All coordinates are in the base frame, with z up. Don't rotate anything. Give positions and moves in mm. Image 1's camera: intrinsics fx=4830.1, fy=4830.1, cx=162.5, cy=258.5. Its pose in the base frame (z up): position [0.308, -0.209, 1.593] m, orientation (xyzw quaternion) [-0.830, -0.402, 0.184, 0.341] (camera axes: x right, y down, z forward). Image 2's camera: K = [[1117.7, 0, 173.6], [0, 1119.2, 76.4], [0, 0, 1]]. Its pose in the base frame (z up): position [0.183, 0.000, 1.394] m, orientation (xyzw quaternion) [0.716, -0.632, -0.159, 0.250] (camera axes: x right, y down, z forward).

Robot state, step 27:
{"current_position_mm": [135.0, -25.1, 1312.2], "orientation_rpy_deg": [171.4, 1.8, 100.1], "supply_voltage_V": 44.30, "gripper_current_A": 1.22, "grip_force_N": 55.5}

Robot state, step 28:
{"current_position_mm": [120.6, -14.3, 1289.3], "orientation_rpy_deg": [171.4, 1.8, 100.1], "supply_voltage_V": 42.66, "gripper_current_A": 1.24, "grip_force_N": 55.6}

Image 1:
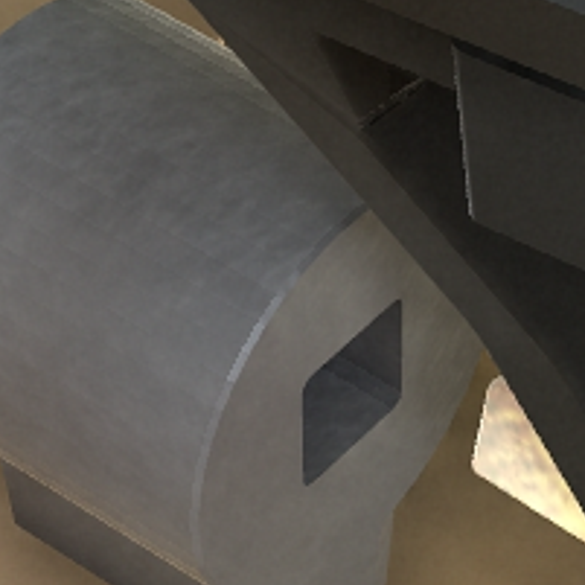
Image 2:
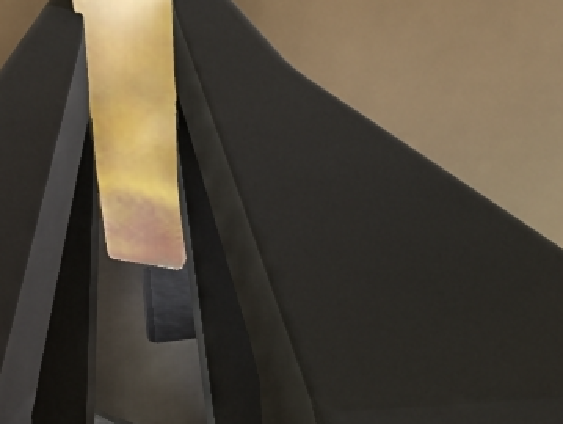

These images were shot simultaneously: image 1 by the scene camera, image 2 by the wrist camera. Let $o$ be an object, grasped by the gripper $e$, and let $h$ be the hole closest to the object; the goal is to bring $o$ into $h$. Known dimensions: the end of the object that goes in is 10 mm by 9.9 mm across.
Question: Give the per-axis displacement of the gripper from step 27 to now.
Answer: [-14.4, 10.8, -22.9]
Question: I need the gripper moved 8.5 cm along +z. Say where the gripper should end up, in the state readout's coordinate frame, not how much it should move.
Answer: [120.6, -14.3, 1374.3]
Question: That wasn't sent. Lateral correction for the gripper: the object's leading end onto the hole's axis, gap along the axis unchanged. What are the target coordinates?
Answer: [121.6, -19.1, 1286.4]
